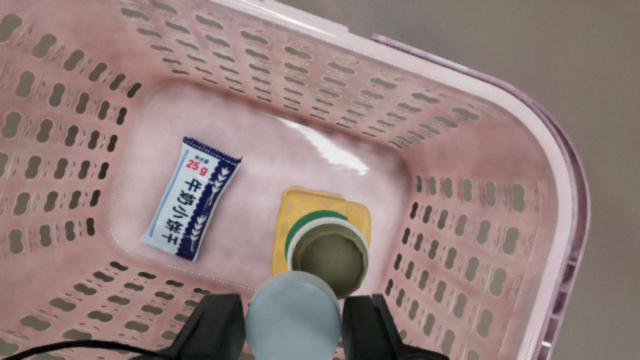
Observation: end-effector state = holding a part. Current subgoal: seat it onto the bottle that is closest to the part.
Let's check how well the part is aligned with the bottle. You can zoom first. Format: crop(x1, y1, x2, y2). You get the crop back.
crop(140, 100, 400, 360)
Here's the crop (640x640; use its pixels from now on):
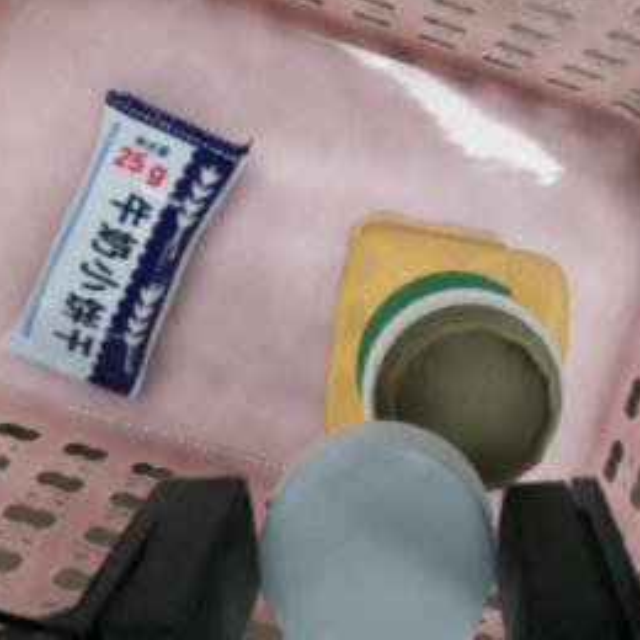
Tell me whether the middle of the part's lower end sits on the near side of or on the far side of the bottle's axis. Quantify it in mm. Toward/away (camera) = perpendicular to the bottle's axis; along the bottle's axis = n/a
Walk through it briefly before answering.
Leading end at [380, 534], bottle at [473, 408]
Gap along the axis ≈ 18.1 mm
Pushed straight on, it lands at [378, 498]
Its miss has a component of 65.3 px to the far side
Scale that way ≈ 5.22 px/mm
Offset = 65.3 / 5.22 = 12.5 mm
Answer: Far side, 12.5 mm
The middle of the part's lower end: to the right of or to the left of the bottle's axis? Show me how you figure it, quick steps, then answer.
Leading end at [380, 534], bottle at [473, 408]
Gap along the axis ≈ 18.1 mm
Pushed straight on, it lands at [378, 498]
Its miss has a component of 112.5 px left
Scale that way ≈ 5.29 px/mm
Offset = 112.5 / 5.29 = 21.3 mm
Answer: Left
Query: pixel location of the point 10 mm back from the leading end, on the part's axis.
[377, 554]
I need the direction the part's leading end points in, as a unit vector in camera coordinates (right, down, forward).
[-0.02, 0.01, 1.00]
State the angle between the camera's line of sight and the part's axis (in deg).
19 deg
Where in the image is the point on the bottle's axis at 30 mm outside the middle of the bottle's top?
[494, 453]
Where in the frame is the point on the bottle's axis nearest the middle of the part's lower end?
[485, 433]
